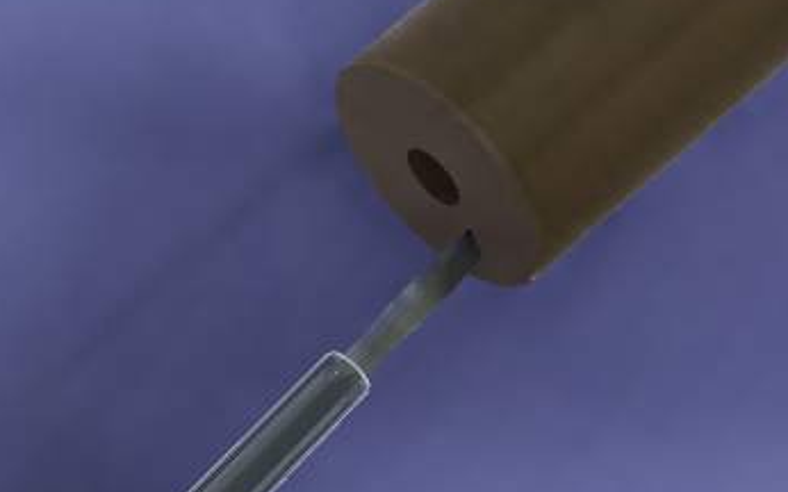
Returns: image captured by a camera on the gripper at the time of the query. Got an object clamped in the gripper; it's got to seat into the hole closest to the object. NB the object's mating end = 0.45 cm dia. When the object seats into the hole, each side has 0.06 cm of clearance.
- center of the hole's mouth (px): (433, 177)
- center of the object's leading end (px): (475, 242)
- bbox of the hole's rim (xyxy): [407, 148, 459, 205]
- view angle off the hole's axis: 68°
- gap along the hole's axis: 3 mm
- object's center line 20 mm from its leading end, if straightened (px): (284, 404)
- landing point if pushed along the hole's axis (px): (500, 221)
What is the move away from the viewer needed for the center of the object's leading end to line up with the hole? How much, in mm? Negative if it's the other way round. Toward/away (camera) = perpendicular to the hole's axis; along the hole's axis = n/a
4
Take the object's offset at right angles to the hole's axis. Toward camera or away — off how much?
4 mm toward the camera.
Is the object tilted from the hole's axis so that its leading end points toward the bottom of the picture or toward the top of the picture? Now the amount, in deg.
up, 5°
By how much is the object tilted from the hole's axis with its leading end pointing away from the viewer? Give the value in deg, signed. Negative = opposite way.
0
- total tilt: 5°
